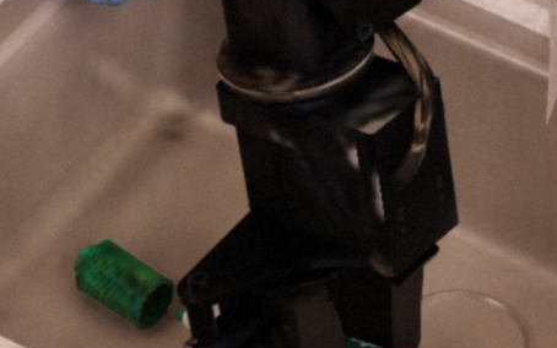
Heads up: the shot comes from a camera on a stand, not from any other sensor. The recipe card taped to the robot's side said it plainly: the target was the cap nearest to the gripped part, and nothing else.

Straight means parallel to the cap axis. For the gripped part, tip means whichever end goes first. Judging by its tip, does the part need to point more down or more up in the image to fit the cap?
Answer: up

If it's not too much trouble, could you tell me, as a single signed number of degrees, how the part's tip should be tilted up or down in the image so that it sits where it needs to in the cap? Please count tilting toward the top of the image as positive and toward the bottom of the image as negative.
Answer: +10.9°

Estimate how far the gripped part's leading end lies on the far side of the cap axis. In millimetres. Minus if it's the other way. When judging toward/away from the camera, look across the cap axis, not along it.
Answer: +1

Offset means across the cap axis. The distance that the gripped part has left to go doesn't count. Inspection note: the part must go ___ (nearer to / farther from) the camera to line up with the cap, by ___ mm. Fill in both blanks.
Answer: Nearer to, 1 mm

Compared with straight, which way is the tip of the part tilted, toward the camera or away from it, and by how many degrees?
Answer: Away from the camera, 16.0°

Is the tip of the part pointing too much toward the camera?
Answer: No
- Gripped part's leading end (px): (179, 314)
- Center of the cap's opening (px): (155, 305)
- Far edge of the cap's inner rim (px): (165, 311)
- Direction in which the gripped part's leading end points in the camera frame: [-0.70, -0.23, 0.67]
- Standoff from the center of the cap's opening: 7 mm
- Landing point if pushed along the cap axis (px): (160, 302)
